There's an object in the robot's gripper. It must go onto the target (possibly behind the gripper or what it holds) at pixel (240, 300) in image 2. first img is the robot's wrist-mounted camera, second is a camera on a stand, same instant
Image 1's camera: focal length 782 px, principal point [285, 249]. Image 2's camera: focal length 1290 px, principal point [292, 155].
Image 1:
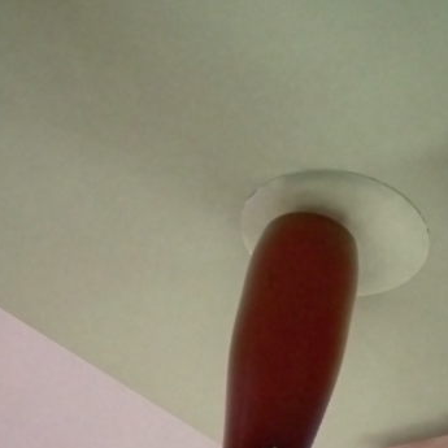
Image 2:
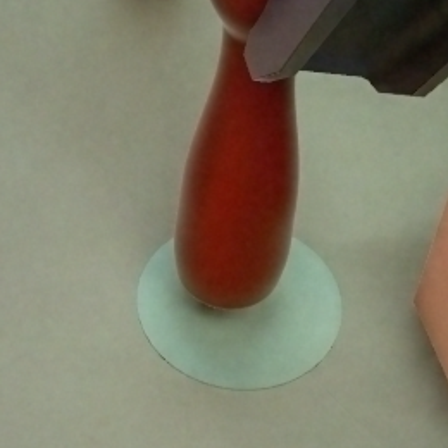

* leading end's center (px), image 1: [310, 243]
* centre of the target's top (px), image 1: [332, 240]
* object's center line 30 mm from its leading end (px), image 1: [277, 390]
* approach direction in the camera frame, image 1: [0.17, -0.76, 0.63]
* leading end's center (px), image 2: [227, 270]
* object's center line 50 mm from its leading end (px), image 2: [260, 41]
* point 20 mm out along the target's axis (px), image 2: [253, 223]
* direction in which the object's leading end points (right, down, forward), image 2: [-0.13, 0.70, 0.71]
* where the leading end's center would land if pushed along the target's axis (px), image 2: [226, 282]
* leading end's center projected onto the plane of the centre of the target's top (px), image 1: [312, 230]
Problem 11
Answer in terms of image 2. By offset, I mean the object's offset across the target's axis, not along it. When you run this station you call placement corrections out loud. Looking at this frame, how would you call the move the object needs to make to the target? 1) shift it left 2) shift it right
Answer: 2
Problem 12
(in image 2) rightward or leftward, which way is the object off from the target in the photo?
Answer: leftward
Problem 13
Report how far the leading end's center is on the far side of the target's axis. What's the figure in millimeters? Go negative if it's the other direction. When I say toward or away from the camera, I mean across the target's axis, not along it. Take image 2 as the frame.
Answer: 3
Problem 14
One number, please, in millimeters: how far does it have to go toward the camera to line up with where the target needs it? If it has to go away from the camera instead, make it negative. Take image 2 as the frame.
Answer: +3 mm
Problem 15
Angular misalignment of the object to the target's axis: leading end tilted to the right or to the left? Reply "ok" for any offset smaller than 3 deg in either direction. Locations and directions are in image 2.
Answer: ok
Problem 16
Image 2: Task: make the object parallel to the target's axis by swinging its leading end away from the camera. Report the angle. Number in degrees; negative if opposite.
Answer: 2
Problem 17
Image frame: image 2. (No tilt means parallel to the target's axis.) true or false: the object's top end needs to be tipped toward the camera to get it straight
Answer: true
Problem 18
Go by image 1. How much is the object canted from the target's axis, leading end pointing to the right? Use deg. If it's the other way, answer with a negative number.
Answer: 1
